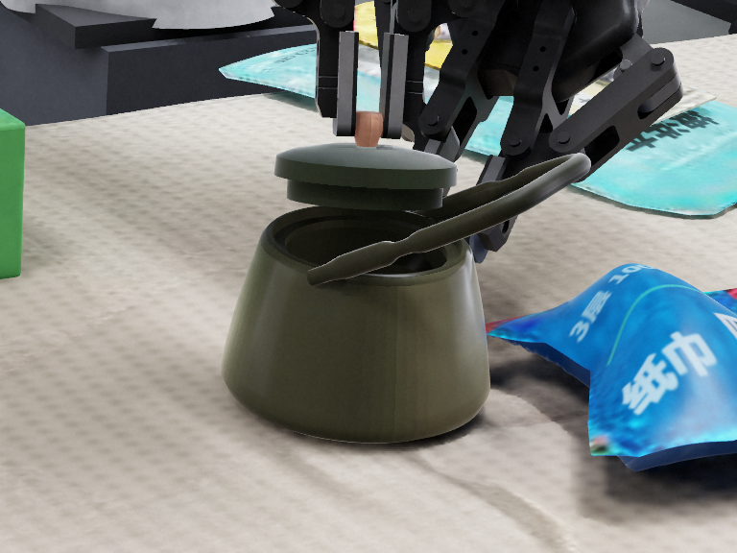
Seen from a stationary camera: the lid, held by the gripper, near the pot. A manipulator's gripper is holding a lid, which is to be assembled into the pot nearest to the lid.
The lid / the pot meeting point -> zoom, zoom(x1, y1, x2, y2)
zoom(220, 0, 620, 400)
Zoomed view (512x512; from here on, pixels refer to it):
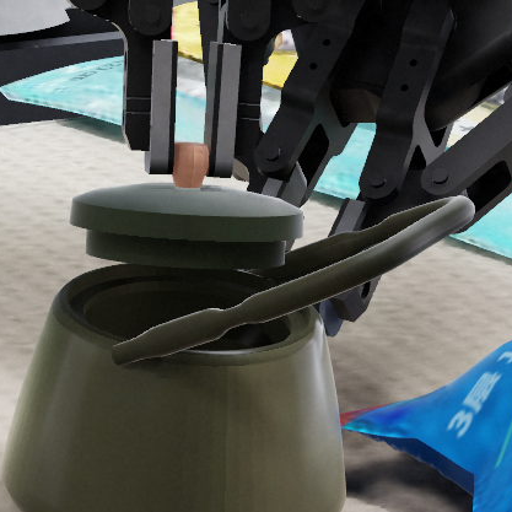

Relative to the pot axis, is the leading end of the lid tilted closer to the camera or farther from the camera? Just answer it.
Closer

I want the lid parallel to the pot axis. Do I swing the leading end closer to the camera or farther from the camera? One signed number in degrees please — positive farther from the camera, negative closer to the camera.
14

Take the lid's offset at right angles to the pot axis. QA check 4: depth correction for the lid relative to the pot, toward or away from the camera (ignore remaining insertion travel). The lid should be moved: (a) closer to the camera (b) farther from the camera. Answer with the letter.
a

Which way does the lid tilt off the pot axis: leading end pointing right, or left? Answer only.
Right
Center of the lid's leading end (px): [184, 257]
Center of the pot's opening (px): [188, 305]
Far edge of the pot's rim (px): [192, 263]
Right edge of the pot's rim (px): [311, 316]
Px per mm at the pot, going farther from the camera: 1.2
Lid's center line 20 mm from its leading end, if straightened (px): [190, 190]
